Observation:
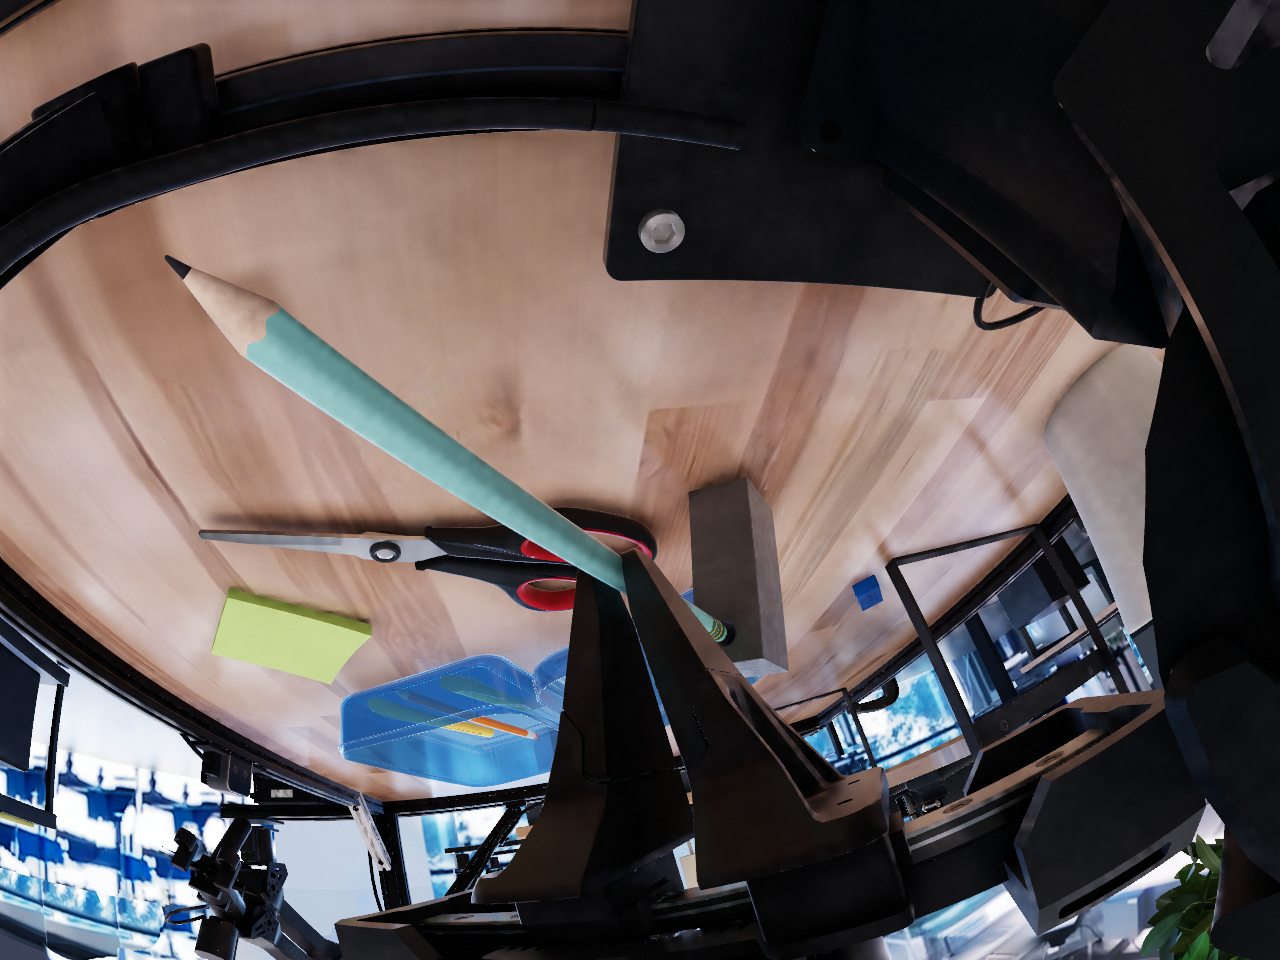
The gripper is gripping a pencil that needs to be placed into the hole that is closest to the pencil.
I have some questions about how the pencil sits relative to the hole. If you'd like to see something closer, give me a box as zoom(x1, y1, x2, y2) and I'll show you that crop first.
zoom(690, 580, 790, 680)
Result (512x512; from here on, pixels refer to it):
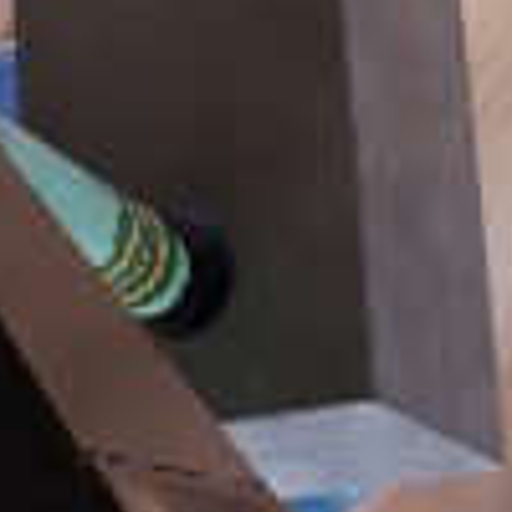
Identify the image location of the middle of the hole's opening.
(167, 274)
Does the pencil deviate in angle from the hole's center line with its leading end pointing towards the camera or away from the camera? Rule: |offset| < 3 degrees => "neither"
Away
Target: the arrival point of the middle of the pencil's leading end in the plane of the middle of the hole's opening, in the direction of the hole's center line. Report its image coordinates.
(159, 278)
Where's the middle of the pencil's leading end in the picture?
(150, 273)
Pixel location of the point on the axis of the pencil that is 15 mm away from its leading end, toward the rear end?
(86, 235)
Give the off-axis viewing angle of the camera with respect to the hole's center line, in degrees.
24 degrees
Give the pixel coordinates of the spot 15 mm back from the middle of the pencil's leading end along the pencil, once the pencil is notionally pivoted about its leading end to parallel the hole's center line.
(67, 228)
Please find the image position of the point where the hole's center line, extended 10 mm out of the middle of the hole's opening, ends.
(115, 246)
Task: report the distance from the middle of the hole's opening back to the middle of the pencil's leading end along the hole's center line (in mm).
1.8 mm
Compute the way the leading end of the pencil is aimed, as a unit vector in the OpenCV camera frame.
[0.41, 0.41, 0.81]
